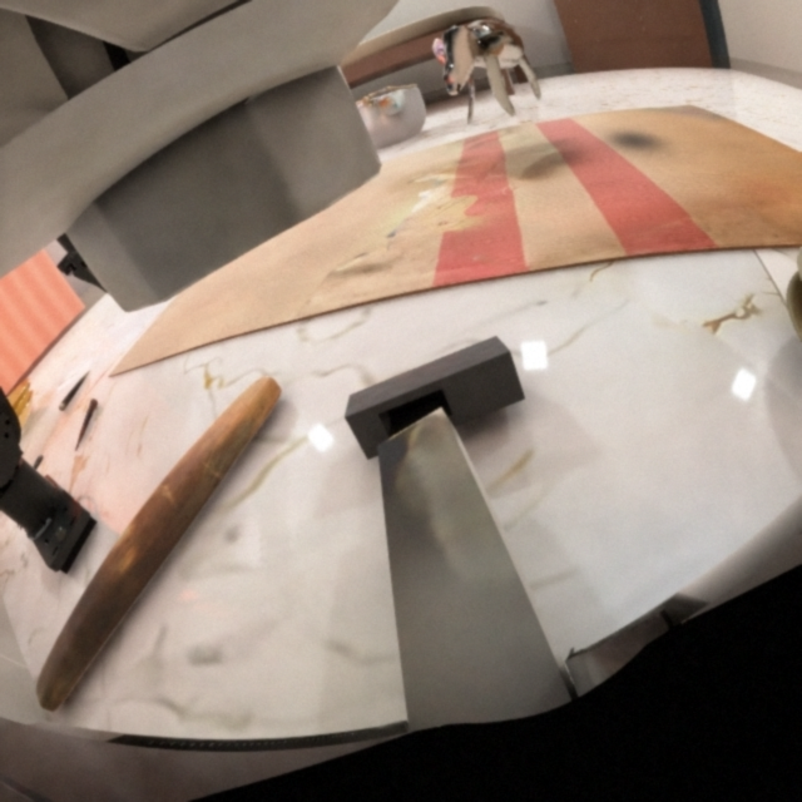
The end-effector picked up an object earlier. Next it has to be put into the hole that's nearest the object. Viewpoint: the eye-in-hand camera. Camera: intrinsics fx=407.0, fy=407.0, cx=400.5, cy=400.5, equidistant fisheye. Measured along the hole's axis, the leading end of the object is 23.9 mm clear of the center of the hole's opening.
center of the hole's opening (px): x=415, y=414
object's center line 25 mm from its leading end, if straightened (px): x=420, y=467

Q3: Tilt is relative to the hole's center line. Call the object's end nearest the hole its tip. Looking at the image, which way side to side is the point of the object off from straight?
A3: Left

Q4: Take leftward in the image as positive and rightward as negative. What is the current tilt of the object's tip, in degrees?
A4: 5°

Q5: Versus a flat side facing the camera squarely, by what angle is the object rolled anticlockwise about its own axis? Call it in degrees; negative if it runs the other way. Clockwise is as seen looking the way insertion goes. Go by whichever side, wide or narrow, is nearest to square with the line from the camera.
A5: 17
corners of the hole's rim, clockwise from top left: x=377, y=414, x=441, y=388, x=452, y=414, x=390, y=438
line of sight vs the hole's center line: 26°

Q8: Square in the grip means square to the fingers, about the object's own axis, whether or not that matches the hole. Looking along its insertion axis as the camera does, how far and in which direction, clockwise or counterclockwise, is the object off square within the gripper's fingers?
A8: It's 8° counterclockwise off square in the fingers.

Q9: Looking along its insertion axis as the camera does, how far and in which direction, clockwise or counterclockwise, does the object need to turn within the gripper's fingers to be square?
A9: It needs to turn 8° clockwise in the fingers.
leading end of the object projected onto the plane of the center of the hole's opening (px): x=414, y=415
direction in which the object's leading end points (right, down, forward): [-0.10, -0.38, 0.92]
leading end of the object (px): x=417, y=437

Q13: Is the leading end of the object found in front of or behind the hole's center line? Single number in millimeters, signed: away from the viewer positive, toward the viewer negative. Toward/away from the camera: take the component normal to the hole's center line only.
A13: 0.3

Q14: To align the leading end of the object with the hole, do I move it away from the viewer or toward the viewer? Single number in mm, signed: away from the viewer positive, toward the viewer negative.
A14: -0.3
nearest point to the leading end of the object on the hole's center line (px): x=418, y=437

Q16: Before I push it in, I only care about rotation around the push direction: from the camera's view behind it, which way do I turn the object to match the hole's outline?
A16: Clockwise

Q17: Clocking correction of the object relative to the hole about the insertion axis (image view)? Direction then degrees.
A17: CW 9 deg
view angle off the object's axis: 29°
